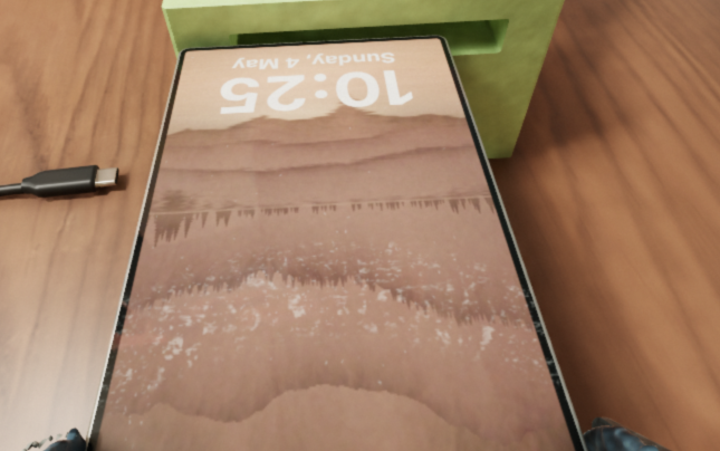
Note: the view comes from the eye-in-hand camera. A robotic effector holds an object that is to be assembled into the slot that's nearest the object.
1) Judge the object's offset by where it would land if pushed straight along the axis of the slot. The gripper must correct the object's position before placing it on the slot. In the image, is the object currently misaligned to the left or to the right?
To the left
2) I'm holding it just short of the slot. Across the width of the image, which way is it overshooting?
To the left.
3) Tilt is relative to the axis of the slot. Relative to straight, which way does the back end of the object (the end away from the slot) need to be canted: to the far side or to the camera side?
Far side
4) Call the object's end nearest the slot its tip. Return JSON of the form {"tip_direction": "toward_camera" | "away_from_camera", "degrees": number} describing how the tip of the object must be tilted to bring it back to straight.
{"tip_direction": "toward_camera", "degrees": 2}
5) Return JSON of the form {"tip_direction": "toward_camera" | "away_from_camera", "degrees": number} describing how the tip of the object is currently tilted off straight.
{"tip_direction": "away_from_camera", "degrees": 2}
